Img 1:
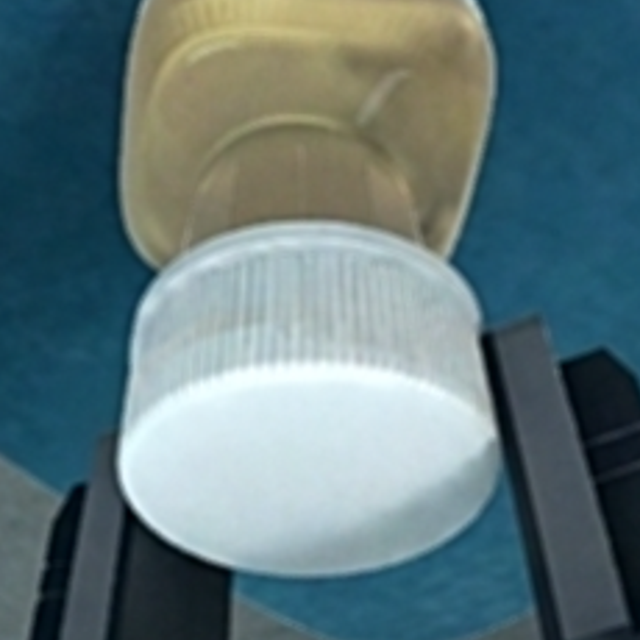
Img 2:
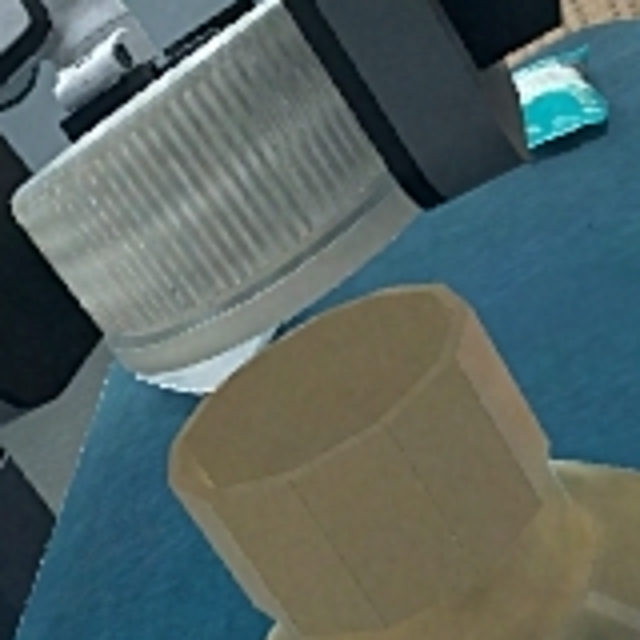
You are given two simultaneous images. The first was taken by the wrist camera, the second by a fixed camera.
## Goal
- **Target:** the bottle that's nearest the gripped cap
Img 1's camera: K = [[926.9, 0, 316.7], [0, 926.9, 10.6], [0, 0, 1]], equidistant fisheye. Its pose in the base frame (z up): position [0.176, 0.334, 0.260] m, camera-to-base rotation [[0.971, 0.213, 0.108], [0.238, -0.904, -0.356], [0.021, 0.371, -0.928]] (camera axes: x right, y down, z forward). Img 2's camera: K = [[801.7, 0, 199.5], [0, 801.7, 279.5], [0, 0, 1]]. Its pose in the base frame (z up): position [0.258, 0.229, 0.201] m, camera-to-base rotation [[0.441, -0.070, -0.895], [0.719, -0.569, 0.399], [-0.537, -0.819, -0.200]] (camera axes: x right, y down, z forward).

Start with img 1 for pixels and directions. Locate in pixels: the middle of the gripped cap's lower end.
[308, 352]
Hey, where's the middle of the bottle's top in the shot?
[303, 323]
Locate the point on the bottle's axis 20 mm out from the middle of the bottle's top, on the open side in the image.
[305, 444]
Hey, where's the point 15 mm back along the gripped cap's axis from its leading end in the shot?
[310, 463]
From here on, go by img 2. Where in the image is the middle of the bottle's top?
[308, 380]
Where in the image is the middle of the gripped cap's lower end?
[280, 243]
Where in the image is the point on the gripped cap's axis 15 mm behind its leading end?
[188, 113]
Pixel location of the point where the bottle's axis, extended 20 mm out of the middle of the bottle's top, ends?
[194, 203]
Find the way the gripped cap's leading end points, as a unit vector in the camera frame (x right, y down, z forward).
[0.58, 0.77, 0.25]
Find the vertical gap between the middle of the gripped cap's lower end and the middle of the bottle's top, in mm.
11.9 mm
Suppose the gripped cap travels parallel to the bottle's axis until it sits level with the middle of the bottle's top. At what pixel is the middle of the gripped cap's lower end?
[342, 343]
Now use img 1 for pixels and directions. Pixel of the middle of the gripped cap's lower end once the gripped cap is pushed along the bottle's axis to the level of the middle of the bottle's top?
[306, 285]
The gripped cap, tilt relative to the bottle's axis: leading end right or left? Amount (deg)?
0°
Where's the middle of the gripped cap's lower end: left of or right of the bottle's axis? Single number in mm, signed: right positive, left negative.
0.4
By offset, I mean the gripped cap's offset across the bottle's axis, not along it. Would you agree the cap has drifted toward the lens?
Yes
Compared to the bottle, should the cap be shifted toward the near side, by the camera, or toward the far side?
Toward the far side, 6.0 mm.
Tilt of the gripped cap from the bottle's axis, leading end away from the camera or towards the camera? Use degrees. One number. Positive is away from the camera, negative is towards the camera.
-4
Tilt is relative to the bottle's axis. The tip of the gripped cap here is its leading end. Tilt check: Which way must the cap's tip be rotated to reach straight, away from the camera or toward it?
The tip must be rotated 4° away from the camera.
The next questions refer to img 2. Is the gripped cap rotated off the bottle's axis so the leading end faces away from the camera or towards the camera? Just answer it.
away
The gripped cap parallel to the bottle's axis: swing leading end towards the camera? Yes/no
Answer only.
yes
